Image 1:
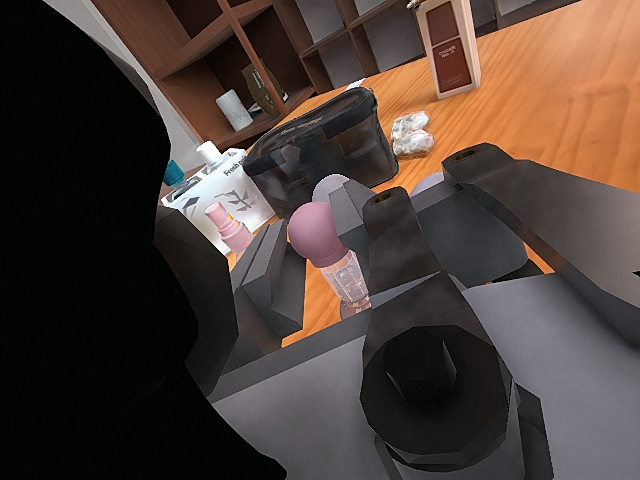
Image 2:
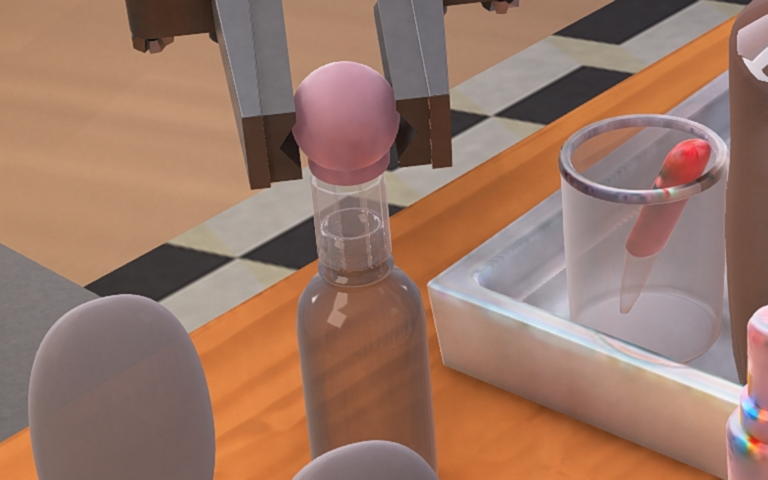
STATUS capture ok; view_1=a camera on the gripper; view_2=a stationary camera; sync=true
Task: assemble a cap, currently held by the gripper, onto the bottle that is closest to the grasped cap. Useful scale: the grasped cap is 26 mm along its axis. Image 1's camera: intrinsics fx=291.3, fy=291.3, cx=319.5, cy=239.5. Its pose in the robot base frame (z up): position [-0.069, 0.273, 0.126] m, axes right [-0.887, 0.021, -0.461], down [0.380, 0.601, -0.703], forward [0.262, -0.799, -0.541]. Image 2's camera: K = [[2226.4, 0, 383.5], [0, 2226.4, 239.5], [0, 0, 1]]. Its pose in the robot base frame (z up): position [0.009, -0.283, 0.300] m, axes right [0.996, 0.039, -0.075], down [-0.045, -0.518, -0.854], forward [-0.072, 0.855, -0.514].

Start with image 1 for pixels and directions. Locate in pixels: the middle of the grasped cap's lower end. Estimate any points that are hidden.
(331, 253)
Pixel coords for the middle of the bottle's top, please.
(336, 258)
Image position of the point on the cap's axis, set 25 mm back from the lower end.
(303, 208)
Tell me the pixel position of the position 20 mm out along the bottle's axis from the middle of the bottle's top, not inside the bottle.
(315, 227)
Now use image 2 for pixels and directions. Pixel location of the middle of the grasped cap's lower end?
(349, 161)
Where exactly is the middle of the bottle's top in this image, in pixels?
(347, 176)
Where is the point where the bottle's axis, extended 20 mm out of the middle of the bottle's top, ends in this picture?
(340, 101)
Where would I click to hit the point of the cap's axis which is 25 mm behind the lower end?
(340, 74)
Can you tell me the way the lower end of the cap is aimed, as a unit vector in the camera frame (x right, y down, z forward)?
[0.07, 0.77, 0.63]
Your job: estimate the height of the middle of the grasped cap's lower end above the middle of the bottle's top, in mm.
4.0 mm
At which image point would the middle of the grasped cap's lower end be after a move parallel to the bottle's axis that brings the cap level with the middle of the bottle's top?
(350, 176)
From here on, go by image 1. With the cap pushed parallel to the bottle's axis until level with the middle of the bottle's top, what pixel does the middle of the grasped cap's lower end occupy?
(334, 259)
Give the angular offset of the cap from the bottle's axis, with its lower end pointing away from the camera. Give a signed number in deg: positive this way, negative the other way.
-8
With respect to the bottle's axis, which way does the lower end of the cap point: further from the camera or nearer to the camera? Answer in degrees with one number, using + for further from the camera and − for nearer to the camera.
-8
